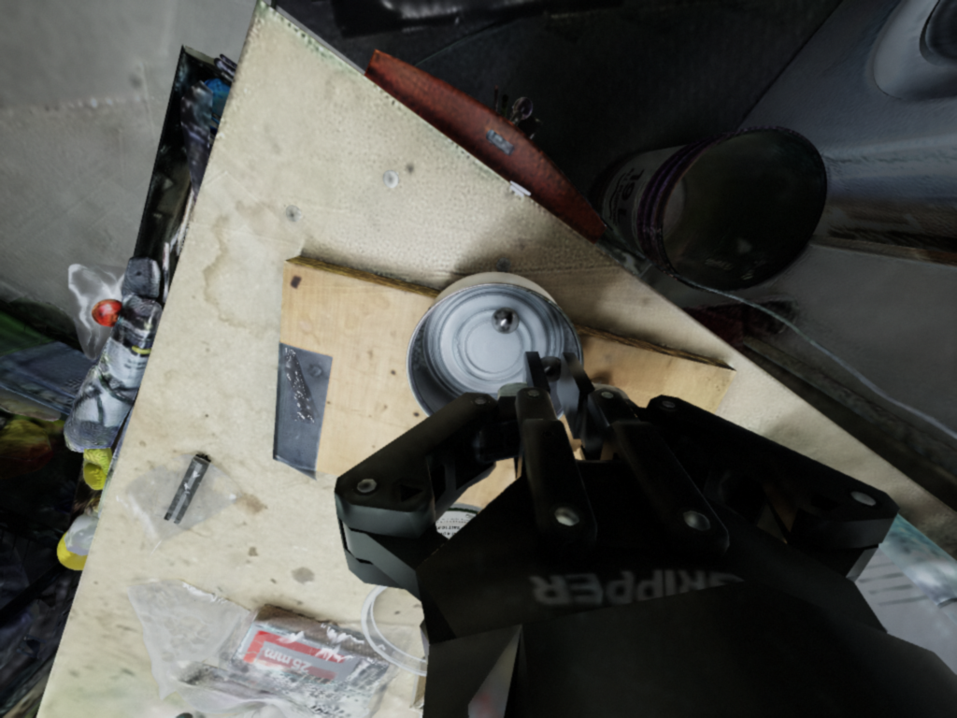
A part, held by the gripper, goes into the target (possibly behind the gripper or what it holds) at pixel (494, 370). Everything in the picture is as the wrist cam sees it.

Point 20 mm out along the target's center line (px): (494, 391)
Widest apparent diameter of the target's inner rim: 172 px
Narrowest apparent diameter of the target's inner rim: 155 px
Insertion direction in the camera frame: [0.03, -0.41, 0.91]
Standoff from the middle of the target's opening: 5.6 mm
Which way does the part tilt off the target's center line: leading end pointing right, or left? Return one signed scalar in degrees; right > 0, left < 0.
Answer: +2.1
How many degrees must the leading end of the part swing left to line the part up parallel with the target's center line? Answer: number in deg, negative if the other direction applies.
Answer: +2.1
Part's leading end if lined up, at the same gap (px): (494, 376)
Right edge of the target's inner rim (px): (581, 356)
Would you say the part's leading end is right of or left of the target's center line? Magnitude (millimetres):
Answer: Right, 25.5 mm
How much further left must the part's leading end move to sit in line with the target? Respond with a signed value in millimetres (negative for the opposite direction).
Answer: +25.5
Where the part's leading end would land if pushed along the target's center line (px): (546, 363)
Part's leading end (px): (548, 368)
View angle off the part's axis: 37.8°
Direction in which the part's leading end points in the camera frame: [0.03, -0.58, 0.81]
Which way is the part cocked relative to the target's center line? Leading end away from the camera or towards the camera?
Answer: Towards
